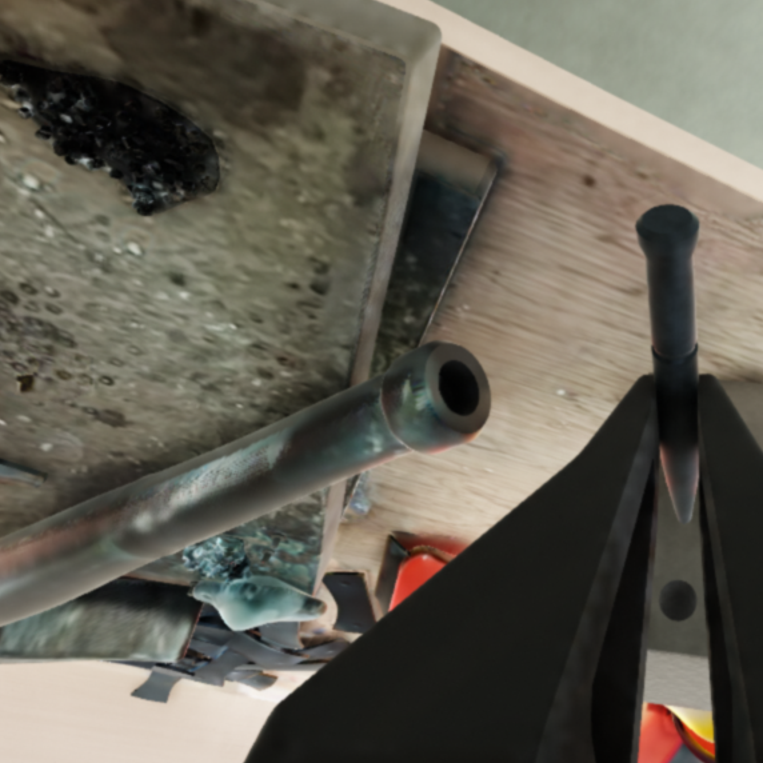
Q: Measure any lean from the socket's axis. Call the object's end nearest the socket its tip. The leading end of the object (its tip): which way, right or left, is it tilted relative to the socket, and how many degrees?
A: Right, 4°

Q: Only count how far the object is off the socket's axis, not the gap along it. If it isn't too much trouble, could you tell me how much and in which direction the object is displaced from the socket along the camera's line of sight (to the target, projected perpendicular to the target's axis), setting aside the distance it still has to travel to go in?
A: 4.0 mm away from the camera
